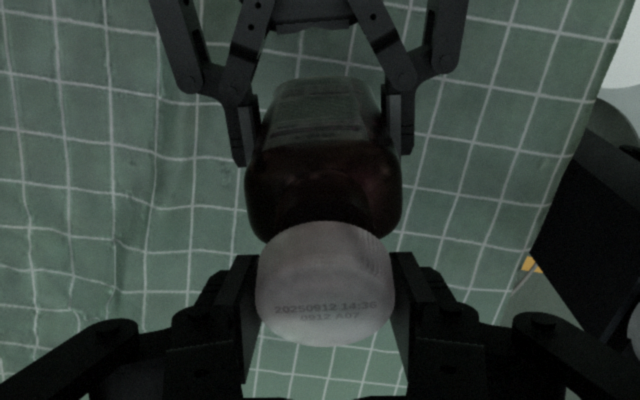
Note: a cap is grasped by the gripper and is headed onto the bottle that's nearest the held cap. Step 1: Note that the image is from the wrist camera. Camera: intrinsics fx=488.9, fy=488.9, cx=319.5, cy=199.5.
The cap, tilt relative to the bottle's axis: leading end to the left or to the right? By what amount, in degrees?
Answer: 0°
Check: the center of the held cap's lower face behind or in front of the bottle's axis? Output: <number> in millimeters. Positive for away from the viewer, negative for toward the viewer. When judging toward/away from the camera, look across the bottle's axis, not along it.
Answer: 3
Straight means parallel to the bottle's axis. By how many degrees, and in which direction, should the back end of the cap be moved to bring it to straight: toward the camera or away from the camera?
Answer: 14°, toward the camera
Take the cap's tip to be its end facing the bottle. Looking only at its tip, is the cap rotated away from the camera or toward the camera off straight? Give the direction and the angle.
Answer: Toward the camera, 14°
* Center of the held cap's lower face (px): [324, 268]
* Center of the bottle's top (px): [324, 244]
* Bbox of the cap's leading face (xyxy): [258, 219, 390, 309]
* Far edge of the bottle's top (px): [324, 288]
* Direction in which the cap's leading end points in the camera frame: [-0.01, -0.65, 0.76]
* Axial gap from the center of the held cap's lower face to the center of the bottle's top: 9 mm
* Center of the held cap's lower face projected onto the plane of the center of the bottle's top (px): [324, 252]
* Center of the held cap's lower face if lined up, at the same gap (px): [324, 260]
